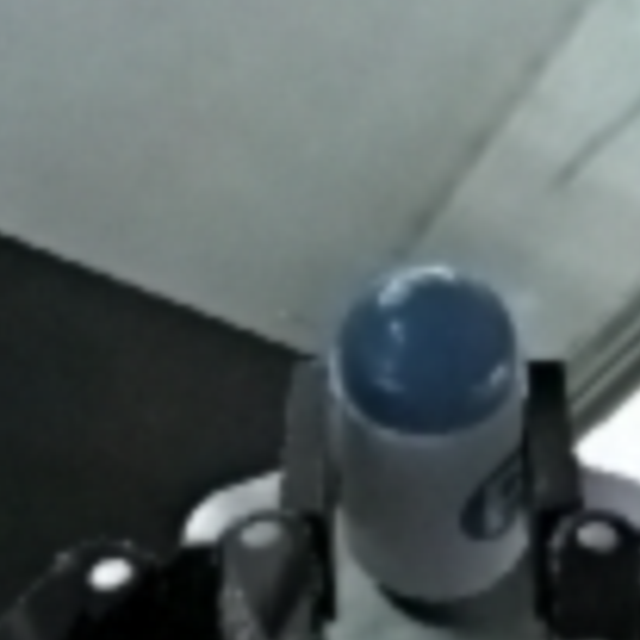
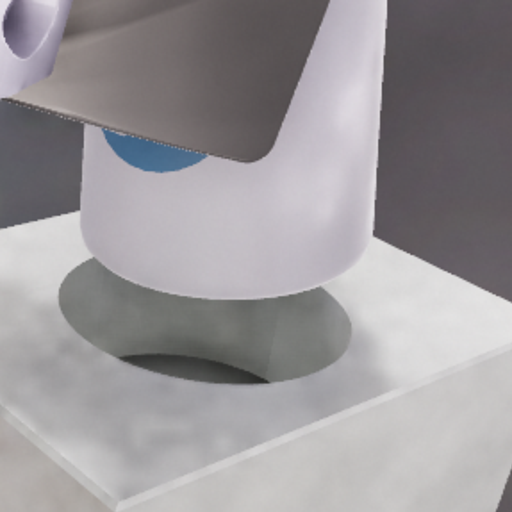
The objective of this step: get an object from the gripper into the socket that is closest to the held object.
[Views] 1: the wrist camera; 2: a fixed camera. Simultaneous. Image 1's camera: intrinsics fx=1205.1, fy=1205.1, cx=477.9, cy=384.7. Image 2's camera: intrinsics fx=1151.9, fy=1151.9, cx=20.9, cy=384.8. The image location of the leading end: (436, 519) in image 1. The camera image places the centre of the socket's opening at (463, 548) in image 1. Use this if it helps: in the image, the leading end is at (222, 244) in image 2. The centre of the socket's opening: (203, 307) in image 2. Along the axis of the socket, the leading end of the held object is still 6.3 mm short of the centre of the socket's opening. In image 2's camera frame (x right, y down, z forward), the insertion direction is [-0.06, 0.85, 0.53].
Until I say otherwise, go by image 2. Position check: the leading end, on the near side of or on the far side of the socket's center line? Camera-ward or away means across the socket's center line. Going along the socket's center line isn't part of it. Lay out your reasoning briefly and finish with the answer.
Image 2: leading end at (222, 244), socket at (203, 307)
Image 1: leading end at (436, 519), socket at (463, 548)
Let g be the gap along the axis, d the offset away from image 2's camera, and s the offset to the right in image 2
s ≈ 0.9 mm
In image 2 it looks 8.0 mm out along the axis: 0.89 g + 0.45 d = 8.0
In image 1 it looks -5.1 mm across the axis (right is positive): -0.99 d + 0.16 s = -5.1
Solving: g = 6.3 mm, d = 5.3 mm
Answer: Far side
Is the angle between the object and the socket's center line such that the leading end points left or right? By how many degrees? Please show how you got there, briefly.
Leading end at (222, 244)
10 mm back along its center line: (226, 166)
If it were straight, that would be at (235, 166)
The difference has a component of 8.7 px left
At about 8.55 px/mm, that's 8.7 / 8.55 = 1.0 mm
Its tail end leans asin(1.0 / 10) = 6° that way, so its leading end points right
Answer: Right, 6°
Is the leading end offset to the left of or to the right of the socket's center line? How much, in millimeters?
Right, 0.9 mm
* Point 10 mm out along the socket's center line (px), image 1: (464, 515)
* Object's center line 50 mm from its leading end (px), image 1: (428, 343)
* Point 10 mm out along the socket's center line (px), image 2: (216, 231)
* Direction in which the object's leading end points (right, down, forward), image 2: [0.04, 0.86, 0.51]
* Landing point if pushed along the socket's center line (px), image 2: (214, 289)
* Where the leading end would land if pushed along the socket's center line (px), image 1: (436, 540)
